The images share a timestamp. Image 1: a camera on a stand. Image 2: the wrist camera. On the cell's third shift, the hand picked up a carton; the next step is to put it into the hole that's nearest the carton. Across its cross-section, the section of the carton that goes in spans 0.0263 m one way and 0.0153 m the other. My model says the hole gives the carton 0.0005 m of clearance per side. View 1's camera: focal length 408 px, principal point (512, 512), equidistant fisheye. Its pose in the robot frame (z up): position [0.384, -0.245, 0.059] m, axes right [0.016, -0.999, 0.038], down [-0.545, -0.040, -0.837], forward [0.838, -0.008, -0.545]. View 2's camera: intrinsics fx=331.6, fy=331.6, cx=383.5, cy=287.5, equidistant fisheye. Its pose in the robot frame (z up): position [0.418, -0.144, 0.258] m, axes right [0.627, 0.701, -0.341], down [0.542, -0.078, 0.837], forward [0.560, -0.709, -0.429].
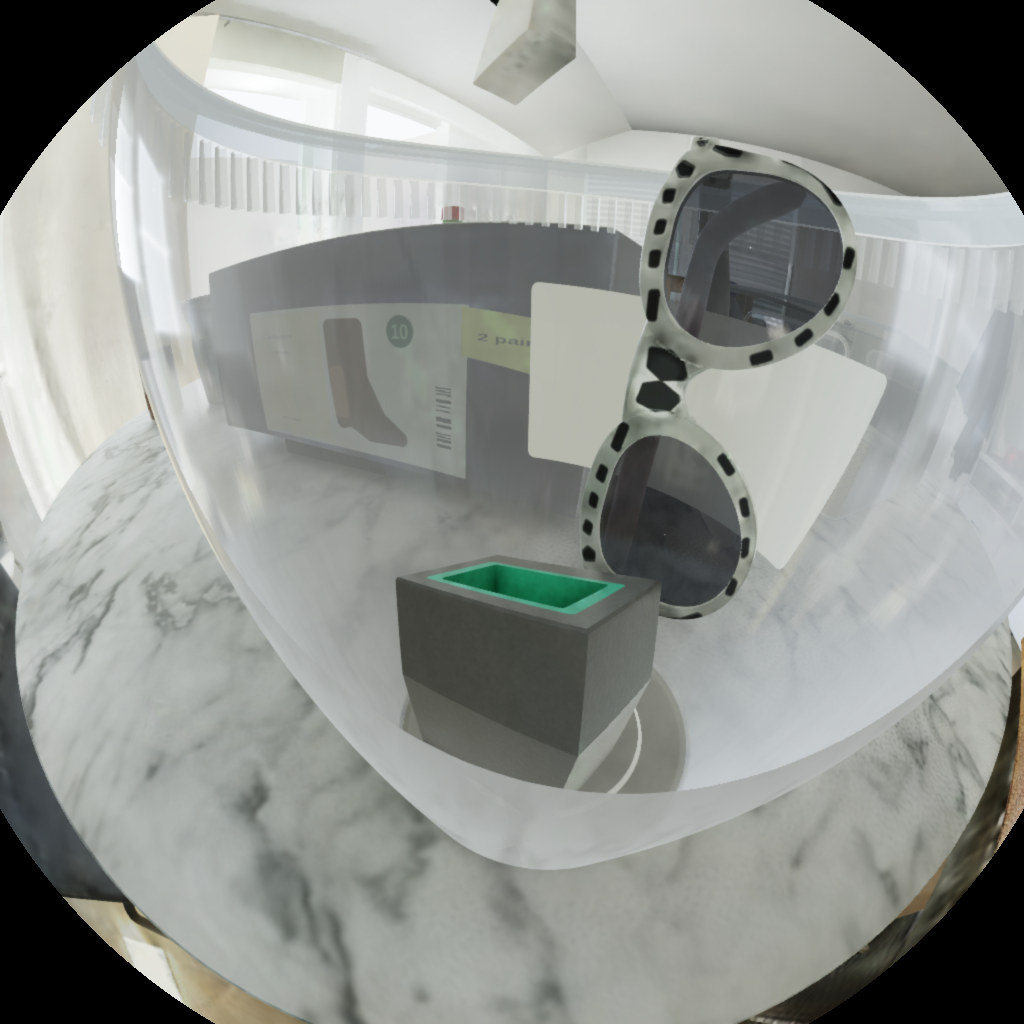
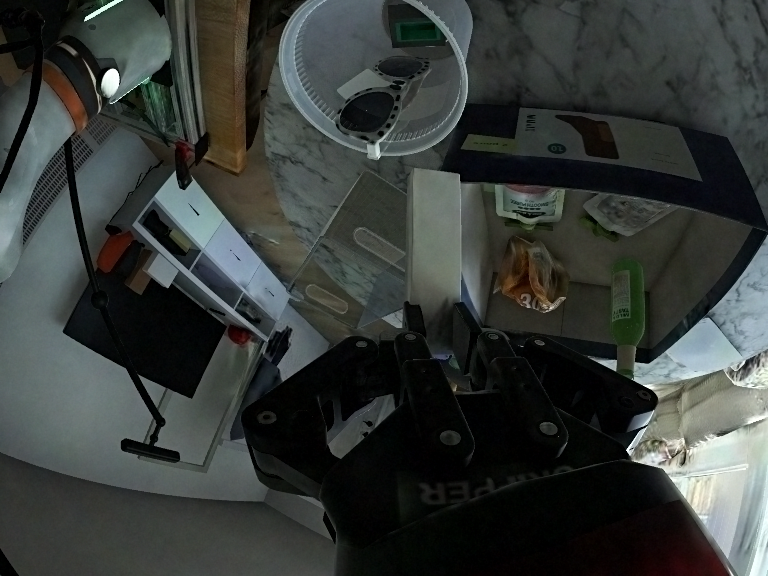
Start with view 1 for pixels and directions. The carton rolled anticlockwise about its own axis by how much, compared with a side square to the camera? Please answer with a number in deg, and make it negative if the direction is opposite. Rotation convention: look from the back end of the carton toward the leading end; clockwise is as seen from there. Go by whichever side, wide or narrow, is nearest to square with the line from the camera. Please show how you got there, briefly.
Across its leading end, its midline runs from (497, 57) to (544, 83)
Square to the camera, that would run from (492, 67) to (550, 74)
So it's rolled about 30° anticlockwise
So: 30

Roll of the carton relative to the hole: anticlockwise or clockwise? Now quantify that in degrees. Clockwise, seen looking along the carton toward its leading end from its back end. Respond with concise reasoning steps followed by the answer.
Across its leading end, its midline runs from (497, 57) to (544, 83)
Matched to the hole, that would run from (503, 53) to (538, 86)
So it's rolled about 16° clockwise
So: Clockwise, 16°

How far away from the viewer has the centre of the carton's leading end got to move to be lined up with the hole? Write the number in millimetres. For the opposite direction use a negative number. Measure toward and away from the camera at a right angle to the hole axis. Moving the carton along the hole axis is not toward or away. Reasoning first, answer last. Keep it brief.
View 1: leading end at (521, 70), hole at (523, 582)
View 2: leading end at (433, 175), hole at (418, 31)
Let g be the gap along the axis, d the offset away from view 1's camera, and s the offset to the right in view 1
s ≈ -0.3 mm
In view 1 it looks 124.8 mm out along the axis: 0.96 g + 0.26 d = 124.8
In view 2 it looks 0.0 mm across the axis (right is positive): 0.56 d - 0.83 s = 0.0
Solving: g = 130.1 mm, d = -0.4 mm
So: 0.4

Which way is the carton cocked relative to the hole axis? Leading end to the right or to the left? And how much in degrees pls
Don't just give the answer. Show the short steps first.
Leading end at (521, 70)
10 mm back along its center line: (524, 54)
If it were straight, that would be at (521, 53)
The difference has a component of 2.9 px to the right
At about 3.64 px/mm, that's 2.9 / 3.64 = 0.8 mm
Its back end leans asin(0.8 / 10) = 5° that way, so its leading end points to the left
So: Left, 5°

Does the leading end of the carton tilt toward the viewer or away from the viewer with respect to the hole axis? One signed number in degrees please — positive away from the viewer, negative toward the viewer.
-1

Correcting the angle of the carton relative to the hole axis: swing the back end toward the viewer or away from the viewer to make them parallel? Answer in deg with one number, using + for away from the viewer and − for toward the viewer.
-1
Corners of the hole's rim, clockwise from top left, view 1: (440, 578), (495, 564), (609, 584), (563, 608)
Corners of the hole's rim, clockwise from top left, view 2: (399, 24), (436, 22), (436, 38), (400, 40)
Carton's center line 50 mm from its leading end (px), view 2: (433, 264)
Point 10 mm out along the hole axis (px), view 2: (419, 39)
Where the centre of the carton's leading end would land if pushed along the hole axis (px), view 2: (418, 30)
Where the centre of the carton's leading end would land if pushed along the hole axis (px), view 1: (521, 583)
